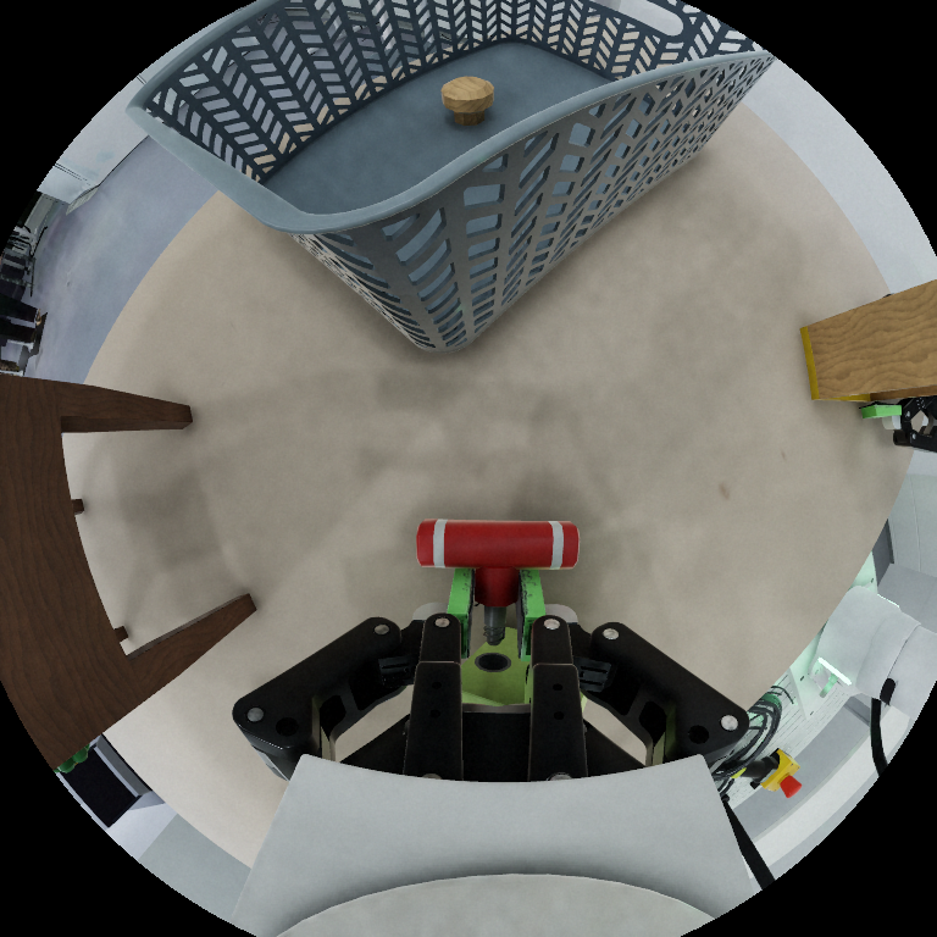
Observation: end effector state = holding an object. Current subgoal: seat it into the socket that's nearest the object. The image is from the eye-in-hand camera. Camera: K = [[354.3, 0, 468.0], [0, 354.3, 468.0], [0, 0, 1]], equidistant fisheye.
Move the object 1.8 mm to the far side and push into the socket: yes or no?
No. That move goes the wrong way. Move the object 1.8 mm to the near side. Then slide it straight in.
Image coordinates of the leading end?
(493, 643)
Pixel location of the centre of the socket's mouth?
(493, 662)
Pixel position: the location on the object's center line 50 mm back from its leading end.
(498, 537)
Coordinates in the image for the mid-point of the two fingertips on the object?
(496, 583)
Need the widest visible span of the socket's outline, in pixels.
30 px
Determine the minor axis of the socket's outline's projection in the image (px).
16 px
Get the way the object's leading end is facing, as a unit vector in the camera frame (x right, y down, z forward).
[-0.01, 1.00, 0.06]
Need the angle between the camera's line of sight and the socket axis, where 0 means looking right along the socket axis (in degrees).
56°
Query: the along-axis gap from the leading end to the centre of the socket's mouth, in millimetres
9.2 mm
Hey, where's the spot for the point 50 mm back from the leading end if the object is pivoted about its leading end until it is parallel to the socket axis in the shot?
(499, 537)
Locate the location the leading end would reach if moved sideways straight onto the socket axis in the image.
(494, 645)
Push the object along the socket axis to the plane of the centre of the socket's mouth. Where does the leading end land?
(492, 659)
